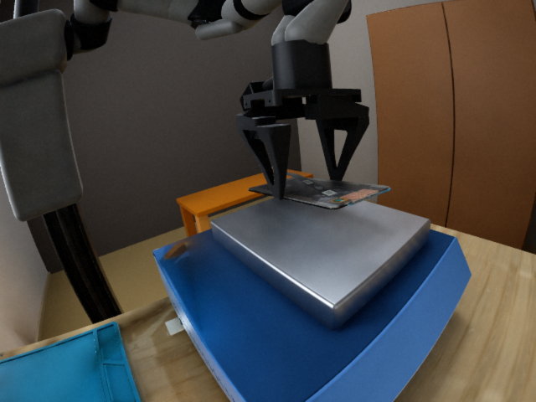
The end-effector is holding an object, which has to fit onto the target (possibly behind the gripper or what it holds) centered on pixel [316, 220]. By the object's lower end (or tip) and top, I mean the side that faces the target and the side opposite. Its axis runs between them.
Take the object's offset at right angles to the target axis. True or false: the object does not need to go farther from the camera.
True
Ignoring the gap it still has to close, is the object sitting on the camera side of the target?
No
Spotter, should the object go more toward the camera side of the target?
Yes
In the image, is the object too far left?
Yes
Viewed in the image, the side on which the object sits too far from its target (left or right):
Left
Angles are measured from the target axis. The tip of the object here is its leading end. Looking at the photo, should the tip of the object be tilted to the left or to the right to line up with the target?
To the left.
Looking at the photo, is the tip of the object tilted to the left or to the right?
To the right.
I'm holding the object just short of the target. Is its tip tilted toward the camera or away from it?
Toward the camera.
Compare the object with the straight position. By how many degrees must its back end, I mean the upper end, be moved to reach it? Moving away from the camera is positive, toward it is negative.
-6.2°
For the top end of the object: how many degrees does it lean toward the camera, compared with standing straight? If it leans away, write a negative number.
-6.2°
